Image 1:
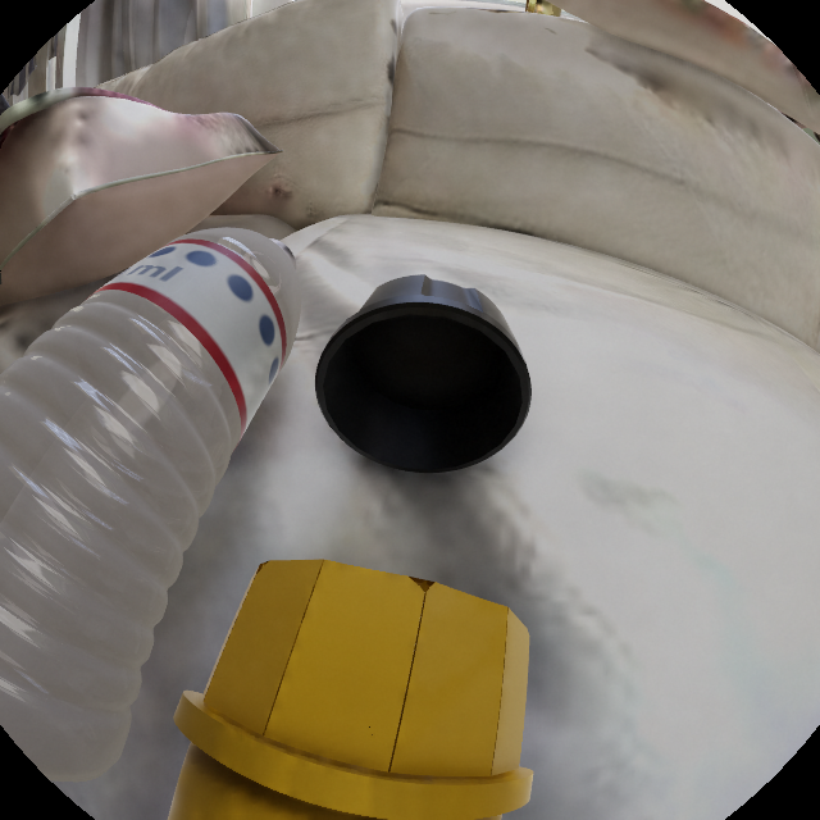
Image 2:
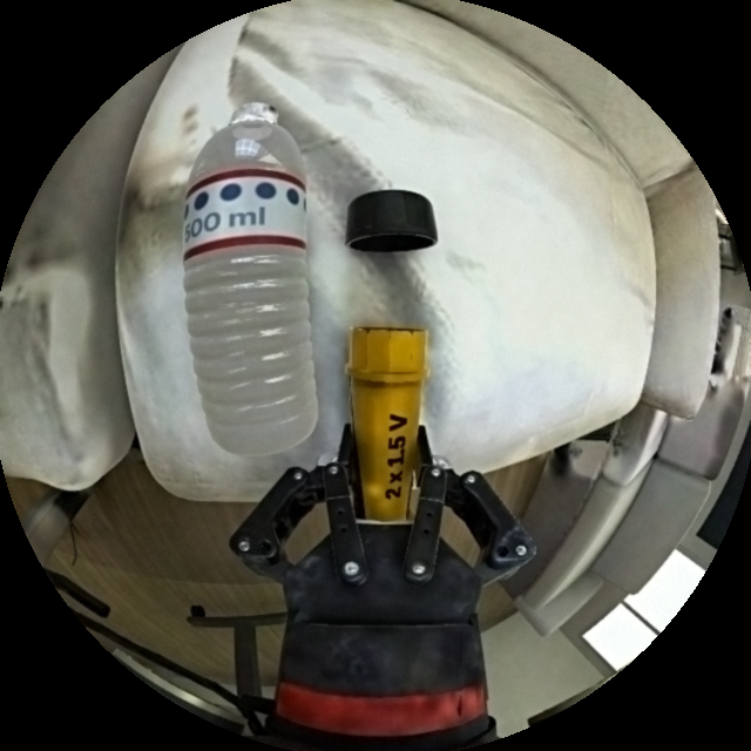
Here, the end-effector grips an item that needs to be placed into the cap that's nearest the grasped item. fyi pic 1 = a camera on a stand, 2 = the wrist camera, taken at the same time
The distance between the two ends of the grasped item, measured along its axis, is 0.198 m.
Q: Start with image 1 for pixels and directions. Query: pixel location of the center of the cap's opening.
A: x=421, y=405
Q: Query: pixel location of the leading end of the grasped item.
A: x=384, y=624
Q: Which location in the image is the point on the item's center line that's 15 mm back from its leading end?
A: x=363, y=710
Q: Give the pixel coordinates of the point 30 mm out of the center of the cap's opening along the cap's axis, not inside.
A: x=409, y=516
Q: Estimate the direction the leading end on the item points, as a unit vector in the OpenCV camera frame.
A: [0.18, -0.62, 0.76]
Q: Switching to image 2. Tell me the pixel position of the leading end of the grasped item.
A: x=388, y=328
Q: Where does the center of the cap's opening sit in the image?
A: x=391, y=244
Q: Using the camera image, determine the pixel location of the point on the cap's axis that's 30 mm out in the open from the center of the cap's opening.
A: x=393, y=296
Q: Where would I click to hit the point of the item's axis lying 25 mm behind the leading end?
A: x=387, y=370
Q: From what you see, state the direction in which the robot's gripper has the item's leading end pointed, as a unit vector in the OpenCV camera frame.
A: [0.03, -0.98, -0.21]
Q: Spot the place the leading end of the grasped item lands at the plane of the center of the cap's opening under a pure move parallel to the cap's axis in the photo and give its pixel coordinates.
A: x=385, y=245
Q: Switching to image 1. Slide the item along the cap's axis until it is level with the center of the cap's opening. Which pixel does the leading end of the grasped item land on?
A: x=412, y=420
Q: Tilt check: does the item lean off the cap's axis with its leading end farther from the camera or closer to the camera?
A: Farther
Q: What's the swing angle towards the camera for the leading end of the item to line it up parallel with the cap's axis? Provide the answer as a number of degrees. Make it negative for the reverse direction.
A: 2
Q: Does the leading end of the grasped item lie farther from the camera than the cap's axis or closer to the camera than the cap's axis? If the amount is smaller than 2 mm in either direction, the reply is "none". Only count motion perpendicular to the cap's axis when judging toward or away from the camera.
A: Farther
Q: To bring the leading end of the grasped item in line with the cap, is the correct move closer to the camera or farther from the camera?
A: Closer
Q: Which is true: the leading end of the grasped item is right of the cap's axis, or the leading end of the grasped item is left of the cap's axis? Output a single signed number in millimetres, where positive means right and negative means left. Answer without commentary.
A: -1.8
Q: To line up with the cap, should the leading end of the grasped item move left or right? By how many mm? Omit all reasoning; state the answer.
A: 1.8 mm right
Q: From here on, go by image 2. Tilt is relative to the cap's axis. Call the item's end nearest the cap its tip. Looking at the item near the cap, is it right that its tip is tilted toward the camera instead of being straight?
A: No
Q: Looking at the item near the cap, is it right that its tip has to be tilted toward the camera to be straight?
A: Yes
